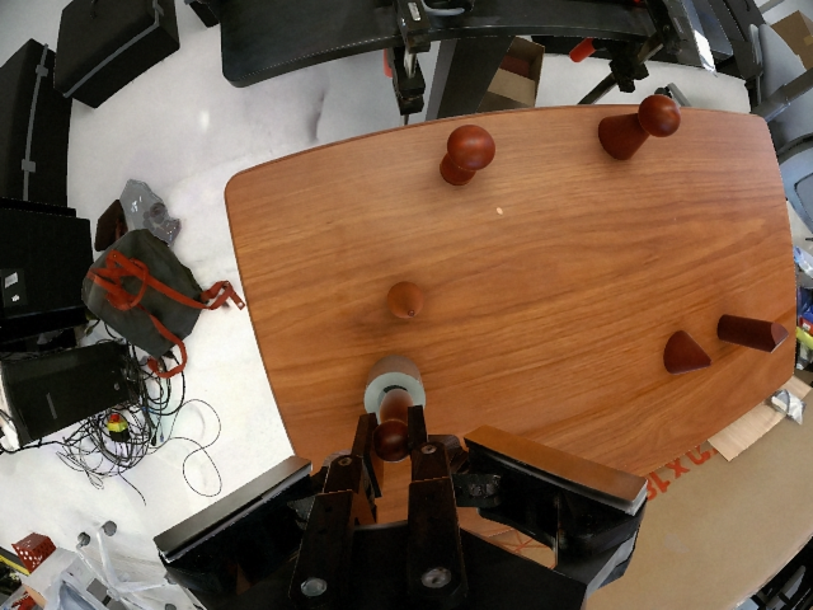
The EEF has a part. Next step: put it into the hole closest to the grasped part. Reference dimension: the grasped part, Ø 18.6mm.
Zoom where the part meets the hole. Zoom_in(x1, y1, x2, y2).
zoom_in(330, 350, 460, 480)
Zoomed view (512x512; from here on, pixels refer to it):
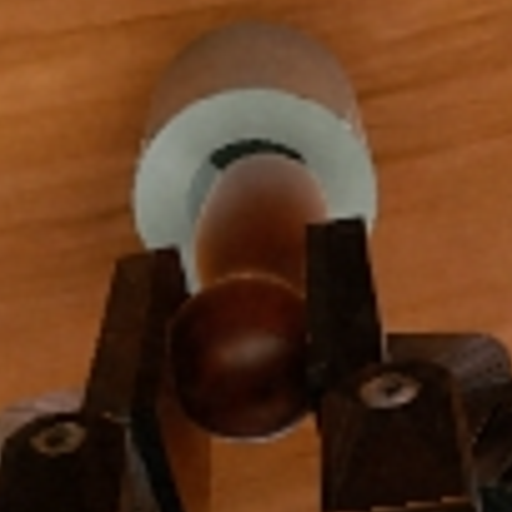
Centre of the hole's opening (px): [255, 203]
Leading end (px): [266, 209]
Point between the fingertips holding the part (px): [257, 309]
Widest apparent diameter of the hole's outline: 137 px
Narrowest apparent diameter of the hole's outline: 124 px
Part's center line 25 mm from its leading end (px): [261, 257]
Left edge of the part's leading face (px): [206, 209]
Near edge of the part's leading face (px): [265, 151]
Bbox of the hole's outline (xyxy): [187, 140, 323, 264]
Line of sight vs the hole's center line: 21°
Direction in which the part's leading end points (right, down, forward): [0.01, 0.01, 1.00]
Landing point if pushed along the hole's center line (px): [266, 202]
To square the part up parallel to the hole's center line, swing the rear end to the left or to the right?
Right
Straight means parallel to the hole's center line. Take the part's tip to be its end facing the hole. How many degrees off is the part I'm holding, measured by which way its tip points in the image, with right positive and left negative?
2°
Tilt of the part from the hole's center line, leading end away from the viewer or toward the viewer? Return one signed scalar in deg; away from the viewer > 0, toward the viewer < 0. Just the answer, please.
+6
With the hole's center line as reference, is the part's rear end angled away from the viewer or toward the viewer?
Toward
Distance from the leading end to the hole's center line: 1.7 mm
